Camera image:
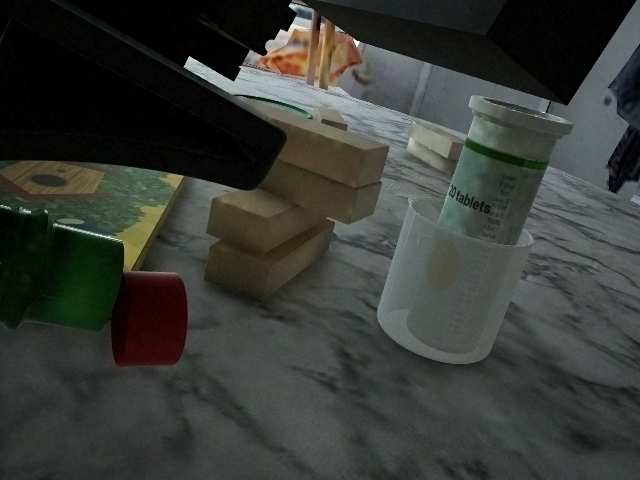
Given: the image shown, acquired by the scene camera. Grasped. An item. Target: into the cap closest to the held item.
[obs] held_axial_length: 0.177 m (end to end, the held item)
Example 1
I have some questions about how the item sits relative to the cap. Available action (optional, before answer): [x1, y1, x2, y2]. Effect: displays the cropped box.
[0, 100, 300, 400]
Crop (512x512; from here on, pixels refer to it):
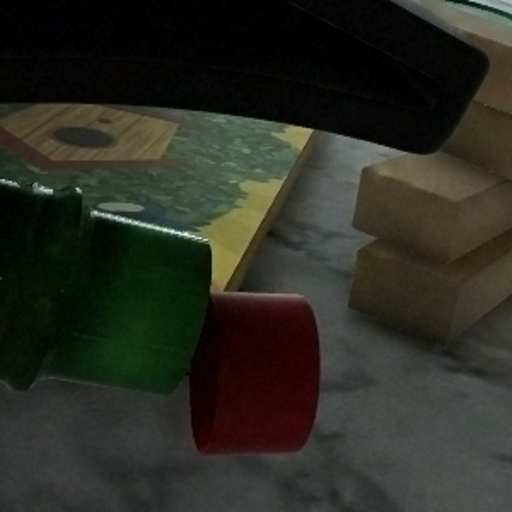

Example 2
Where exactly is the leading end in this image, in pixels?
[182, 315]

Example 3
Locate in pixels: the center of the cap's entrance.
[203, 373]

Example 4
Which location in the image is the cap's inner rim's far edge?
[190, 371]

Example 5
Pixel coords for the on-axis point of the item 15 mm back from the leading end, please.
[66, 292]

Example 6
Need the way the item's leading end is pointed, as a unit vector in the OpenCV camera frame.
[0.81, 0.24, 0.53]

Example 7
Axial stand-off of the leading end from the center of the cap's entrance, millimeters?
4.1 mm

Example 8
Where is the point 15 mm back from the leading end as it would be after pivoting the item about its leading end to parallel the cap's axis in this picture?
[62, 313]

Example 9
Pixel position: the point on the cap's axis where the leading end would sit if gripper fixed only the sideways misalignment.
[174, 373]

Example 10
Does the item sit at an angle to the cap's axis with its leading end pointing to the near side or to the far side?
far side

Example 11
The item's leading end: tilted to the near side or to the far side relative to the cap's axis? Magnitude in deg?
6.1° to the far side

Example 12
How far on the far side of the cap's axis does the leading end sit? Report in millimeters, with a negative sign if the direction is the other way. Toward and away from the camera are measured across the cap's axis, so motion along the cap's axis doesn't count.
-5.3

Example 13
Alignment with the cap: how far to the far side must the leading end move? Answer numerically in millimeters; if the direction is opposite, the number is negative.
5.3

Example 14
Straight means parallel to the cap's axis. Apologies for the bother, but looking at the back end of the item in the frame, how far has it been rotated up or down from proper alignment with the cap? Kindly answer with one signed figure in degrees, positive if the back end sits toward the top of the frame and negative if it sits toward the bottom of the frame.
+10.3°

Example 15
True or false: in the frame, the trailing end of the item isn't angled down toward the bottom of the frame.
True

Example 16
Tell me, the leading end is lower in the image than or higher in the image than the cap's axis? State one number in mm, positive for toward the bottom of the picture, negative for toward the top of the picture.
-8.0

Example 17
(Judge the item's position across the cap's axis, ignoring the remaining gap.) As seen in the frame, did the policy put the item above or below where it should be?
Above
